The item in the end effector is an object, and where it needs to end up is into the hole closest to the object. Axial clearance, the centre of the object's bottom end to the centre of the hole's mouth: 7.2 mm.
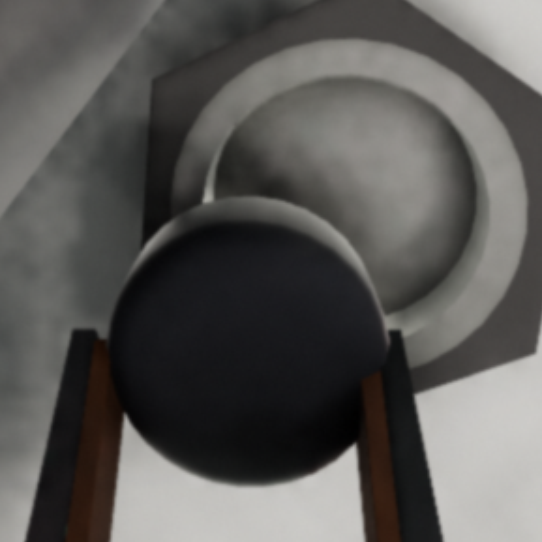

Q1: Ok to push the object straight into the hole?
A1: No. Tilt the object's back end 5° to the left, pivoting on its leading end. Move the object 13 mm to the right and 19 mm toward the viewer. Then guide it straight in.
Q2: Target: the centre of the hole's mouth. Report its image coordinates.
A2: x=341, y=215
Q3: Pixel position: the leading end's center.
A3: x=248, y=315
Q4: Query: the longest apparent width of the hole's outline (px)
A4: 287 px
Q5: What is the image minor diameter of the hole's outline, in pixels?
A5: 272 px
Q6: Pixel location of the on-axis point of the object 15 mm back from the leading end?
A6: x=246, y=354
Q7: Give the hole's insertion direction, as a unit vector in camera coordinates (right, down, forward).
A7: [0.17, -0.18, 0.97]
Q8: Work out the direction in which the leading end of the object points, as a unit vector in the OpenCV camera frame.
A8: [0.09, -0.19, 0.98]
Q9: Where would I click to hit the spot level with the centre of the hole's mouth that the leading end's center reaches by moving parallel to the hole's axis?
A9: x=252, y=300
